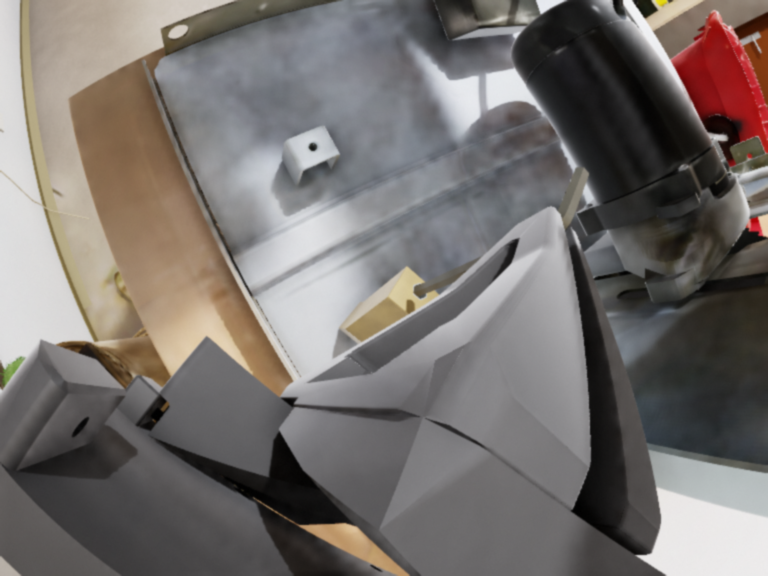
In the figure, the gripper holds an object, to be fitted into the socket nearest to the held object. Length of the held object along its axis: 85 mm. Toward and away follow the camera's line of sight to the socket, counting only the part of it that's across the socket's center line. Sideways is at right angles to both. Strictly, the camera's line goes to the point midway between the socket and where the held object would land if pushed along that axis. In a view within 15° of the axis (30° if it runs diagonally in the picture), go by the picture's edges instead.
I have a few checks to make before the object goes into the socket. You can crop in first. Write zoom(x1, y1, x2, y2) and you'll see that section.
zoom(350, 210, 470, 330)
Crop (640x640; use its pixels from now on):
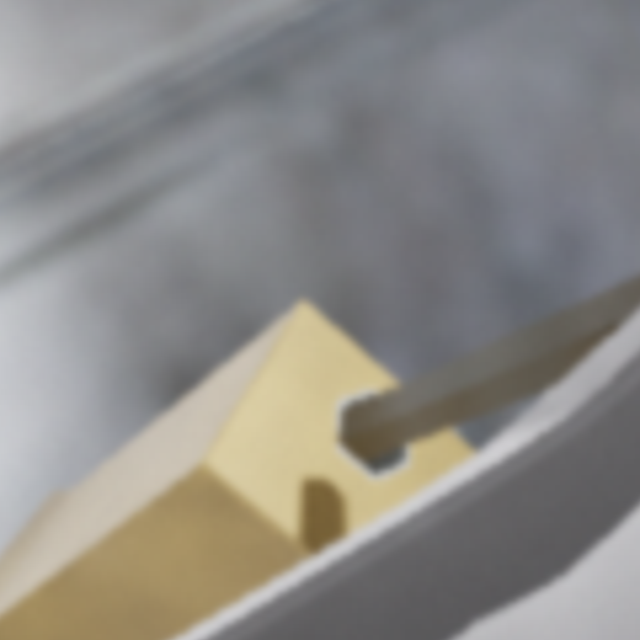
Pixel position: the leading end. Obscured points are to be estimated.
(364,432)
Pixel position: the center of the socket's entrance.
(373,434)
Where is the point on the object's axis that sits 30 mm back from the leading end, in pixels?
(560,346)
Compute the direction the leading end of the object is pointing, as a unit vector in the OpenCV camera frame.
[-0.38, 0.21, 0.90]
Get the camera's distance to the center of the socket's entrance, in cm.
17.4 cm
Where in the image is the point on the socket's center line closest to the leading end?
(424,398)
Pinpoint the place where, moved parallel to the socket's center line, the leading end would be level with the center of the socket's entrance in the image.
(313,467)
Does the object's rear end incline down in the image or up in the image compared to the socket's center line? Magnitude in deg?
down, 6°
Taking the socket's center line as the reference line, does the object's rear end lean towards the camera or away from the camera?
towards
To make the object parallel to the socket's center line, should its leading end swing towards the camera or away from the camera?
towards
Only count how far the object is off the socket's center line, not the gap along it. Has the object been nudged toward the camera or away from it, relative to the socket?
Toward it
